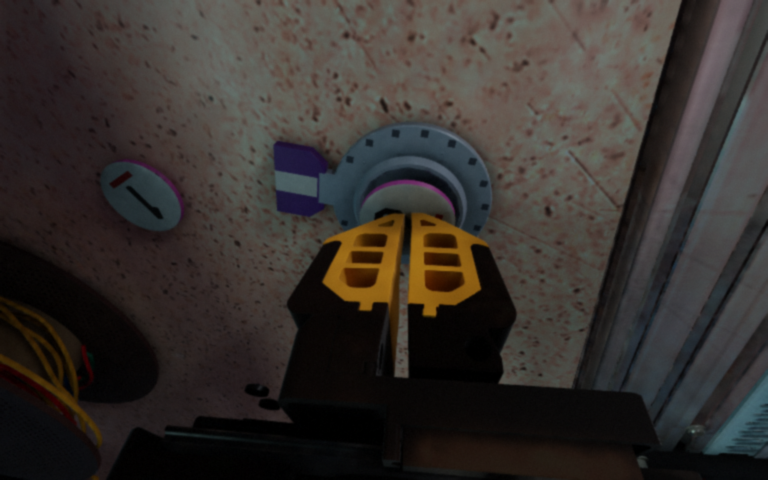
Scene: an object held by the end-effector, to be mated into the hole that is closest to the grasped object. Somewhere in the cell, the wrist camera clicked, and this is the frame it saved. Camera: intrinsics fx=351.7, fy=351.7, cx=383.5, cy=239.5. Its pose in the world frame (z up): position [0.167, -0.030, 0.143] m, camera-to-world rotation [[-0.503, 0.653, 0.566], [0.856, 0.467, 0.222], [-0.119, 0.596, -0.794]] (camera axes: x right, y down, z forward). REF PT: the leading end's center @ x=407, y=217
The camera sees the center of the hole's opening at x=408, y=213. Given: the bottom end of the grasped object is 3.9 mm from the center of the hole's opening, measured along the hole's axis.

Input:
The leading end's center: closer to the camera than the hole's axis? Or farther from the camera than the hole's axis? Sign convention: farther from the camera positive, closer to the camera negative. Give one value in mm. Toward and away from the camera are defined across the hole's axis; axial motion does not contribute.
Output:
-0.5
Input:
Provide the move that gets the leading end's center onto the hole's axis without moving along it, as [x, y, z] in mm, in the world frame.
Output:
[0.3, 0.5, 0.0]
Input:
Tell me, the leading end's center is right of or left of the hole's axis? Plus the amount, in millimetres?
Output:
left, 0.4 mm
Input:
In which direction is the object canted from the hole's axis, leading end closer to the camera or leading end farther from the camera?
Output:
closer
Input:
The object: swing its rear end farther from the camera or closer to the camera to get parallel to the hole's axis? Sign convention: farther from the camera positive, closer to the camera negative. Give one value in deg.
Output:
-9
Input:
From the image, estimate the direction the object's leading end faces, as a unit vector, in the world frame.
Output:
[-0.13, -0.09, -0.99]
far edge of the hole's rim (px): x=403, y=251
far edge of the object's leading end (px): x=403, y=249
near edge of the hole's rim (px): x=413, y=169
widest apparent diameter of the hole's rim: 98 px
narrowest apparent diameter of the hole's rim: 81 px
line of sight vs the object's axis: 42°
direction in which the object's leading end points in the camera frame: [0.10, -0.72, 0.69]
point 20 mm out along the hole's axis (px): x=405, y=241
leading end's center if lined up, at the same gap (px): x=407, y=218
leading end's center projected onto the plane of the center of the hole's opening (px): x=407, y=212
